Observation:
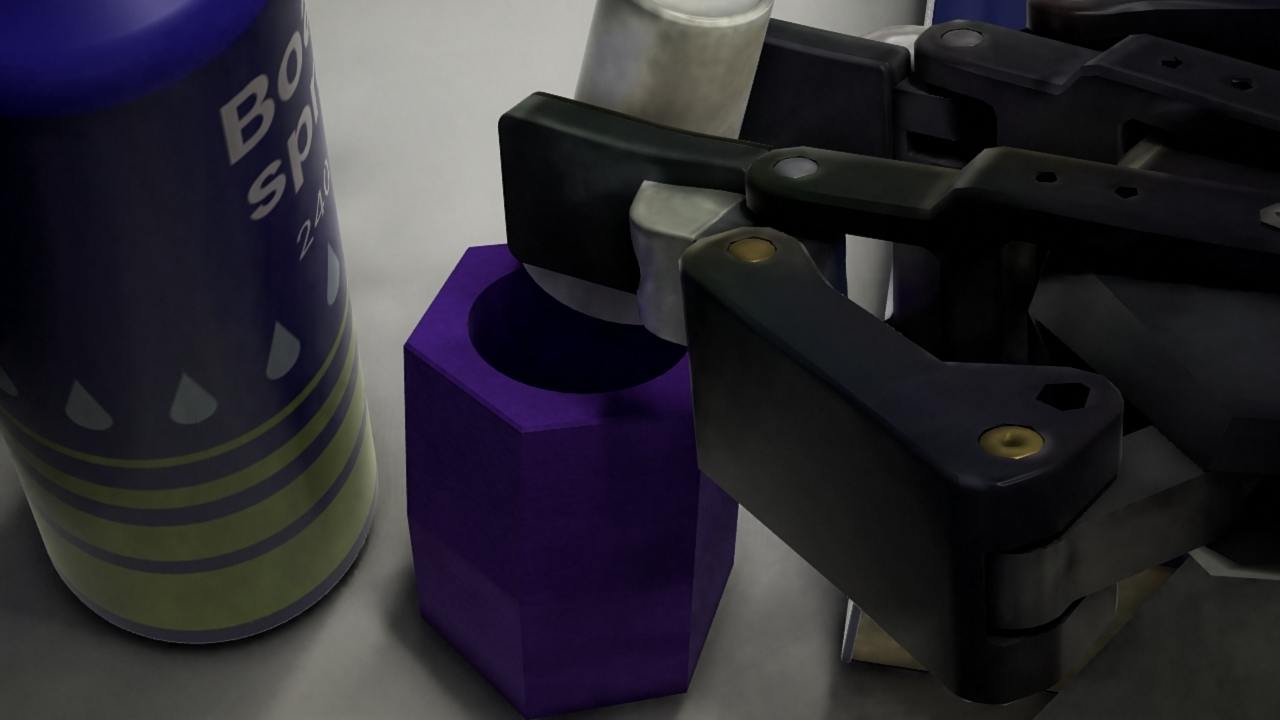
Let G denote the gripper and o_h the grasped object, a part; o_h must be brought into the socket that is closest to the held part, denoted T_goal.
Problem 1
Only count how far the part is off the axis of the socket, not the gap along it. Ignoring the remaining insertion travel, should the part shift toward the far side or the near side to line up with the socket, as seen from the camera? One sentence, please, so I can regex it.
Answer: It should shift toward the near side.
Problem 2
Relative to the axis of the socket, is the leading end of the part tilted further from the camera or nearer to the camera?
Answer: further
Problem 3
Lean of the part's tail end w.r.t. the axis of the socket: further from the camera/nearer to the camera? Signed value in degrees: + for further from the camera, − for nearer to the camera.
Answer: -6
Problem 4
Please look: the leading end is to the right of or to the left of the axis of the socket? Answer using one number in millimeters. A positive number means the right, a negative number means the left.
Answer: 5.1
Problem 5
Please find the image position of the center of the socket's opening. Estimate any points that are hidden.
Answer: [581, 324]
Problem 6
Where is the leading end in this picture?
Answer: [621, 253]
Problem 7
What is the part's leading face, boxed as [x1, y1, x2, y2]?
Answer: [515, 183, 726, 326]
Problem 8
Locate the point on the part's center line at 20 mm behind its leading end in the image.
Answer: [650, 138]
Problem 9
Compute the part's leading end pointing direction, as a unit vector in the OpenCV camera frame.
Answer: [-0.19, 0.72, 0.67]
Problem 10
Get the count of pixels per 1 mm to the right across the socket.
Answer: 7.5
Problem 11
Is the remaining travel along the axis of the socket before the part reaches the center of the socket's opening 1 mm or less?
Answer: no
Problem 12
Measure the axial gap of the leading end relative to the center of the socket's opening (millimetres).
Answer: 6.3 mm
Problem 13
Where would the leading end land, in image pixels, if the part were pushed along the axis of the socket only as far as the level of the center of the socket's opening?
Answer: [620, 291]
